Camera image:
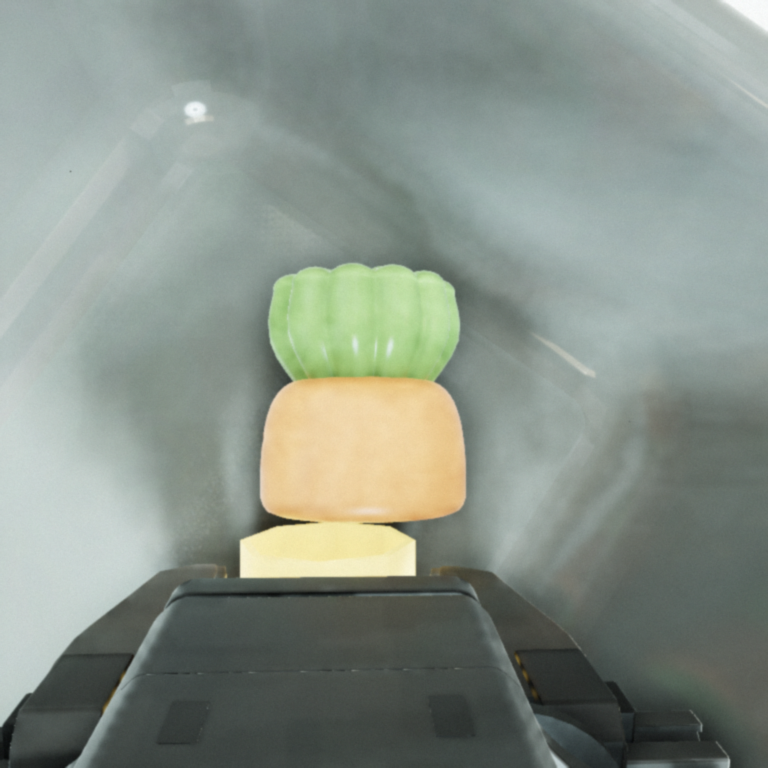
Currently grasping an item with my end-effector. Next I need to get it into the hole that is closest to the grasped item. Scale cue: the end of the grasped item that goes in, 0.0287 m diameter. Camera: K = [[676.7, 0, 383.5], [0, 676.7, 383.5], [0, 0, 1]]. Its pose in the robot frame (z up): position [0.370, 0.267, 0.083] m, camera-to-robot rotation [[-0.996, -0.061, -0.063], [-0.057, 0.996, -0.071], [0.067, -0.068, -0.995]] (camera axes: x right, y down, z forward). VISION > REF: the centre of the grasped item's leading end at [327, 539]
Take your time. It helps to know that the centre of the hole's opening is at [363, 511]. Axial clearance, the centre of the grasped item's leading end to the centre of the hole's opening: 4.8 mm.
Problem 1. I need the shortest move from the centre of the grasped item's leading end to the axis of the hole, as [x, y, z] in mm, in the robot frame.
[-6.4, -0.4, -0.2]
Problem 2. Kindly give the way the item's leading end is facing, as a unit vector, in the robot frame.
[0.07, -0.99, 0.08]
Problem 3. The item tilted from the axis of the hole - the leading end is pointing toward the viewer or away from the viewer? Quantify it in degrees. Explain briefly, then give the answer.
Leading end at [327, 539]
10 mm back along its center line: [328, 595]
If it were straight, that would be at [327, 597]
The difference has a component of 1.2 px away from the viewer
At about 1.36 px/mm, that's 1.2 / 1.36 = 0.9 mm
Its back end leans asin(0.9 / 10) = 5° that way, so its leading end points toward the viewer
Answer: toward, 5°
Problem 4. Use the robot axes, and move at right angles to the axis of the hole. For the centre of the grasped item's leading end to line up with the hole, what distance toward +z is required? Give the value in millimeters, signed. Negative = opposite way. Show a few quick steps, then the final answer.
Move to the right ≈ 6.4 mm, along [-1.00, -0.06, 0.01]
Move away from the viewer ≈ 0.3 mm, along [-0.01, 0.01, -1.00]
z: 6.4 × 0.01 + 0.3 × -1.0 = -0.2 mm
Answer: -0.2
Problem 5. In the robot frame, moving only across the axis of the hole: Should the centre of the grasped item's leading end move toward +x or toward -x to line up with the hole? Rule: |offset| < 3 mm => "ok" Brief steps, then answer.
Move to the right ≈ 6.4 mm, along [-1.00, -0.06, 0.01]
Move away from the viewer ≈ 0.3 mm, along [-0.01, 0.01, -1.00]
x: 6.4 × -1.0 + 0.3 × -0.01 = -6.4 mm
Answer: -x
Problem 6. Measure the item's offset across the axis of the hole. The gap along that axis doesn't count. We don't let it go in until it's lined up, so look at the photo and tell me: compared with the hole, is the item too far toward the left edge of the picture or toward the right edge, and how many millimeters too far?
Toward the left edge, 6.4 mm
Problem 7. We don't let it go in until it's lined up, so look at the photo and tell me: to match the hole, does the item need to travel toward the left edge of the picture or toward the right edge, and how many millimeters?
Toward the right edge, 6.4 mm
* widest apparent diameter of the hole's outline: 170 px
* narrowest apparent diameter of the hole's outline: 19 px
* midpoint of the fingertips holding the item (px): [329, 617]
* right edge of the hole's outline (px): [448, 509]
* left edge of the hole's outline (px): [276, 512]
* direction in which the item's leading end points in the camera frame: [-0.01, -1.00, -0.01]
